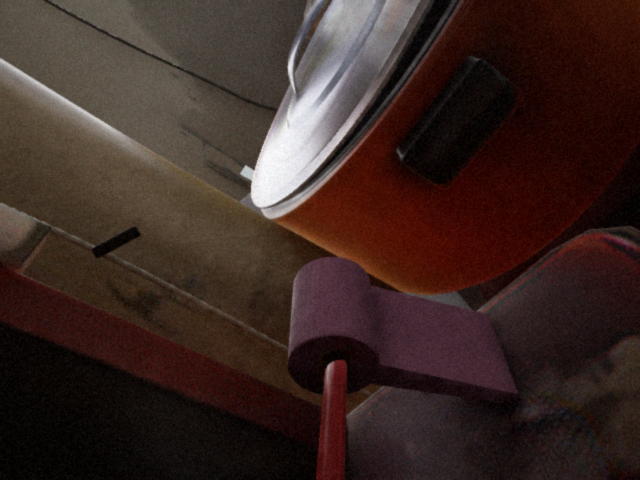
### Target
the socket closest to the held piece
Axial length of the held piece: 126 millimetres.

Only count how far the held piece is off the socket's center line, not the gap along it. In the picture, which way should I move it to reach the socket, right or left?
left
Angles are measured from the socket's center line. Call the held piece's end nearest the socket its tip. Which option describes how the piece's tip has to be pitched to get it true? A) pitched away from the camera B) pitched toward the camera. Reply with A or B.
A
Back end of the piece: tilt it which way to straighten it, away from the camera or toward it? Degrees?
Toward the camera, 7°
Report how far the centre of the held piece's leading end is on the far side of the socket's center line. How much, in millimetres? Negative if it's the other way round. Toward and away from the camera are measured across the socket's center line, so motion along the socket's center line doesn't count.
-11
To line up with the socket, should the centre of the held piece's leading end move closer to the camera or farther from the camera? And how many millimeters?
farther, 11 mm
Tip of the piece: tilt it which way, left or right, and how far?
4° to the left
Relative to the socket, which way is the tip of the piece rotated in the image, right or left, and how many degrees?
Right, 4 degrees
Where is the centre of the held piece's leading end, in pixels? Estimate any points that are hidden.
(335, 368)
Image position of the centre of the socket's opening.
(333, 367)
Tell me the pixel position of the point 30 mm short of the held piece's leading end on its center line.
(331, 458)
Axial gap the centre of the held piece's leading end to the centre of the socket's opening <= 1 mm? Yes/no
no
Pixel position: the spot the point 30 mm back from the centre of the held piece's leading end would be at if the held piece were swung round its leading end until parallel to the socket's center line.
(337, 451)
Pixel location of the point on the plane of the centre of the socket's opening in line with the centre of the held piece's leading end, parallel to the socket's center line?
(335, 347)
